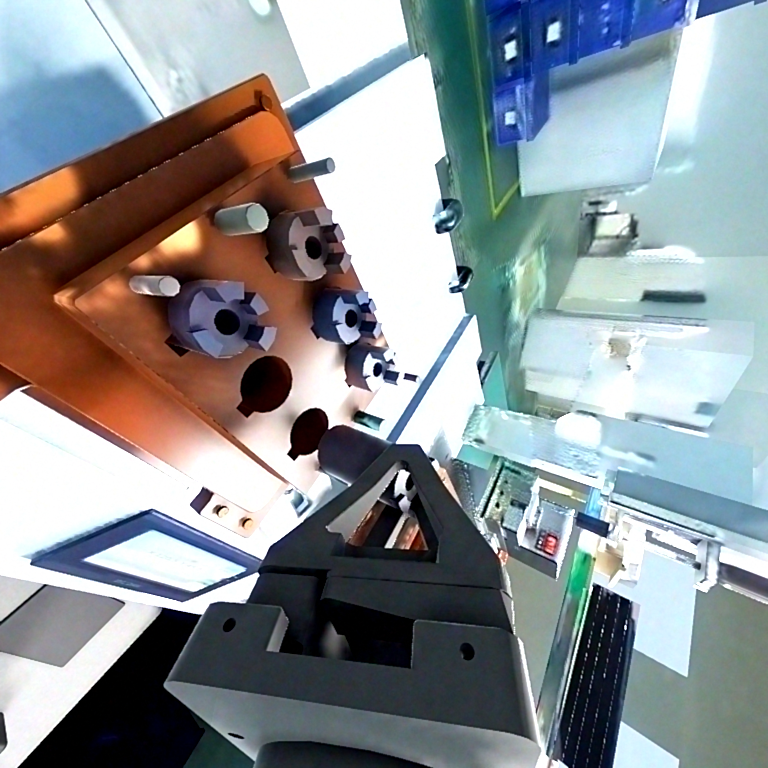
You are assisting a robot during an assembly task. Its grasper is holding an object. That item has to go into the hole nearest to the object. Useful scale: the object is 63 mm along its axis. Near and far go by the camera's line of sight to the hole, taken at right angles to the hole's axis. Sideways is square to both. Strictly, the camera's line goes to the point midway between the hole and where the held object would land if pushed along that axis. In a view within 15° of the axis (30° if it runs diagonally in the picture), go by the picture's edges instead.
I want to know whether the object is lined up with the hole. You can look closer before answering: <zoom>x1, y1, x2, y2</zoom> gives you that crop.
<zoom>270, 330, 450, 510</zoom>
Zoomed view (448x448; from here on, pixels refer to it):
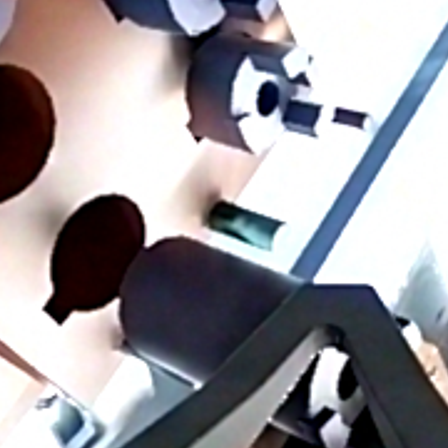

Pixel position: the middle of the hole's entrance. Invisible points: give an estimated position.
(96, 260)

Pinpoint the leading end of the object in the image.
(162, 291)

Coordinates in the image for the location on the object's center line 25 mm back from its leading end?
(245, 328)

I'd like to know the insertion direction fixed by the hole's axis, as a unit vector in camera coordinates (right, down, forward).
[-0.79, -0.20, 0.58]

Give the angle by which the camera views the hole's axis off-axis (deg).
45

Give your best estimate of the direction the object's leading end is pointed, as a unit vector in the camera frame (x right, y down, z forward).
[-0.79, -0.20, 0.58]

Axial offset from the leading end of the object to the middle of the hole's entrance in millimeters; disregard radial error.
16 mm

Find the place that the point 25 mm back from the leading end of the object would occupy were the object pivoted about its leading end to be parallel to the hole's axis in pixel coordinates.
(245, 329)

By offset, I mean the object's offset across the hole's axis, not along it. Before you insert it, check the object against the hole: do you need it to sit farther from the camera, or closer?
Closer

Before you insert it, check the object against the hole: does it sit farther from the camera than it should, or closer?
Farther
